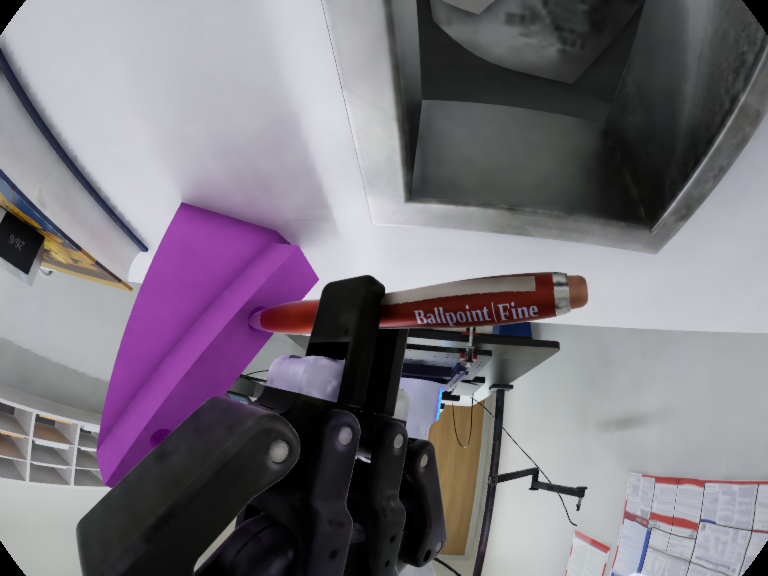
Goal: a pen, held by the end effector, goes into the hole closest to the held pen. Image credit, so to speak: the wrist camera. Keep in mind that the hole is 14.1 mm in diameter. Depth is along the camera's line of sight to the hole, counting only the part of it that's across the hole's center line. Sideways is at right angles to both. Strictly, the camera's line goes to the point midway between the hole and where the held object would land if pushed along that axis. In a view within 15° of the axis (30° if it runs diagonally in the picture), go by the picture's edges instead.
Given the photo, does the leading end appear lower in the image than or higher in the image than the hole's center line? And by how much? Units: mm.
lower, 2.3 mm
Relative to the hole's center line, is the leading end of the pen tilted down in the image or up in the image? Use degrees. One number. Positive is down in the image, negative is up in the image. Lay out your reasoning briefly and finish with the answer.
Leading end at (251, 321)
50 mm back along its center line: (324, 316)
If it were straight, that would be at (320, 352)
The difference has a component of 34.5 px up in the image
At about 2.76 px/mm, that's 34.5 / 2.76 = 12.5 mm
Its rear end leans asin(12.5 / 50) = 14° that way, so its leading end points down in the image
So: 14
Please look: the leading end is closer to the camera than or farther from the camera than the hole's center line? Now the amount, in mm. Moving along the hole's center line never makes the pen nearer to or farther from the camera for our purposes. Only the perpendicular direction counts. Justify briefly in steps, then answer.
Leading end at (251, 321), hole at (260, 320)
Gap along the axis ≈ 1.7 mm
Pushed straight in, it lands at (249, 320)
Its miss has a component of 9.7 px closer to the camera
Scale that way ≈ 1.7 px/mm
Offset = 9.7 / 1.7 = 5.7 mm
So: closer, 5.7 mm
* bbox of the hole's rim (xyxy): [247, 305, 271, 333]
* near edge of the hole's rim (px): (249, 314)
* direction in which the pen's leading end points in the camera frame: [-0.82, 0.11, 0.56]
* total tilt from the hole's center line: 15°
